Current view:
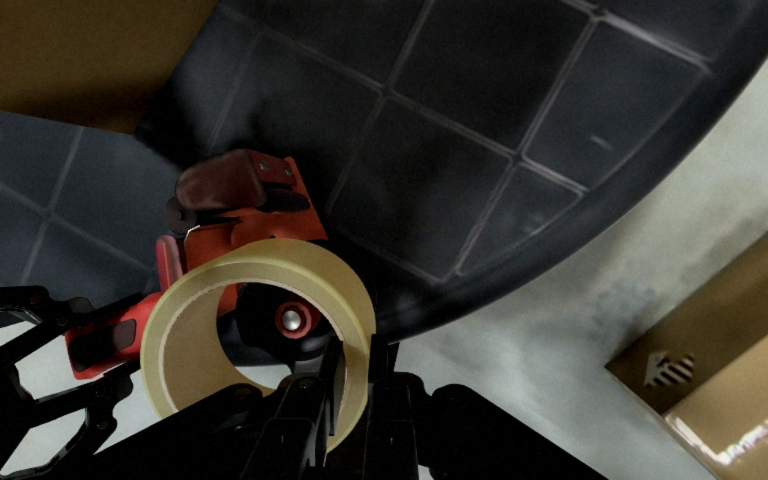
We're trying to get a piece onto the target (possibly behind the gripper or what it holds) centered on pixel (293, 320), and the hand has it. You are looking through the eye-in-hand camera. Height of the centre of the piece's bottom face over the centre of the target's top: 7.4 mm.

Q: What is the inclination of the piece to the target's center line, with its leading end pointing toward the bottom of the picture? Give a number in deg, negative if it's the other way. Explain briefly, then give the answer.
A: Leading end at [286, 326]
30 mm back along its center line: [269, 350]
If it were straight, that would be at [261, 346]
The difference has a component of 3.8 px toward the bottom of the picture
At about 2.07 px/mm, that's 3.8 / 2.07 = 1.8 mm
Its rear end leans asin(1.8 / 30) = 3° that way, so its leading end points toward the top of the picture
=> -3
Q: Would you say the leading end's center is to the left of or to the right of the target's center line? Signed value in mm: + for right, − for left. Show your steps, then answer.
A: Leading end at [286, 326], target at [293, 320]
Gap along the axis ≈ 7.4 mm
Pushed straight on, it lands at [291, 321]
Its miss has a component of 2.1 px left
Scale that way ≈ 1.7 px/mm
Offset = 2.1 / 1.7 = 1.2 mm
=> -1.2
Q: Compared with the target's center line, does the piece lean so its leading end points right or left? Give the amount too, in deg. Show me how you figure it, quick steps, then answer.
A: Leading end at [286, 326]
30 mm back along its center line: [269, 350]
If it were straight, that would be at [261, 346]
The difference has a component of 7.4 px right
At about 2.04 px/mm, that's 7.4 / 2.04 = 3.6 mm
Its rear end leans asin(3.6 / 30) = 7° that way, so its leading end points left
=> 7° left
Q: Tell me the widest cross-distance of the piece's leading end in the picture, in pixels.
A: 180
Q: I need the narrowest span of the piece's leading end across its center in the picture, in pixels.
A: 167
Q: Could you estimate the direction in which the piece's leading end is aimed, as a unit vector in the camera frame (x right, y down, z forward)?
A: [0.01, -0.16, 0.99]
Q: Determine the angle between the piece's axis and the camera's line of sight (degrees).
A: 26
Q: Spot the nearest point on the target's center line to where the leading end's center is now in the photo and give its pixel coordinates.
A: [288, 324]
